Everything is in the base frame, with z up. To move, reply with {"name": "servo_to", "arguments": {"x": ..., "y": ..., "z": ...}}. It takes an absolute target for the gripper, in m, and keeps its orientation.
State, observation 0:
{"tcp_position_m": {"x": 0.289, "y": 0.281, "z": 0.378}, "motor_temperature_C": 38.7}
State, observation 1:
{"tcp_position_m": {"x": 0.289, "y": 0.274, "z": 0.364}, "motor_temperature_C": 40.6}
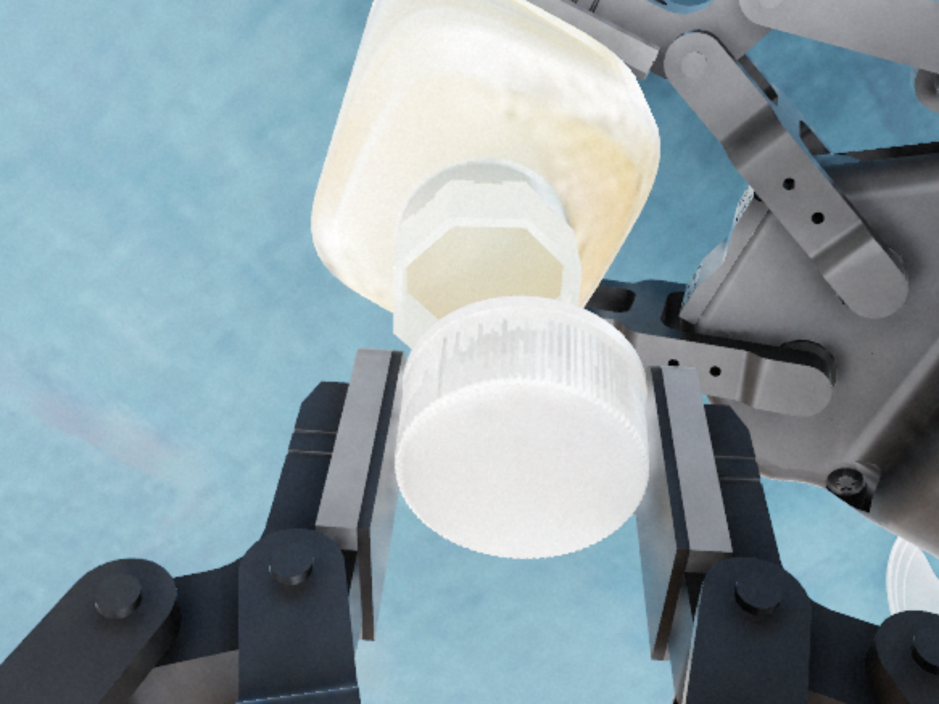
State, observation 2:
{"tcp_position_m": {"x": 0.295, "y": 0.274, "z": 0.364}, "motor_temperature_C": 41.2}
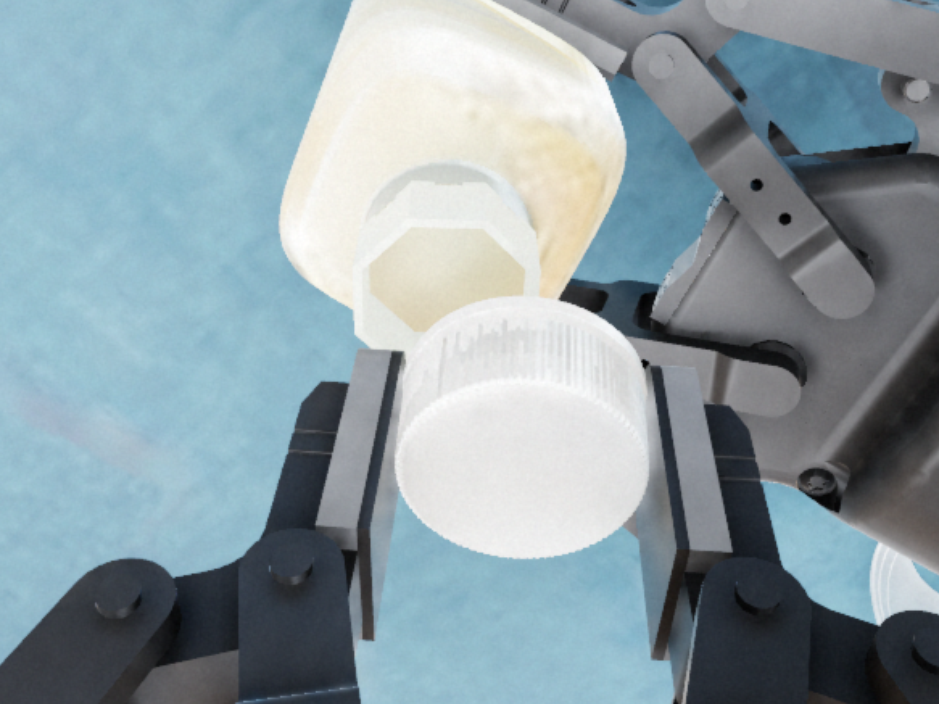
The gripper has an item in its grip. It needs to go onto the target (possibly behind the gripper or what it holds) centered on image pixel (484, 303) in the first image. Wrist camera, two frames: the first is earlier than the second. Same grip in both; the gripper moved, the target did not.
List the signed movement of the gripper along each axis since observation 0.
{"x": 0.006, "y": -0.007, "z": -0.014}
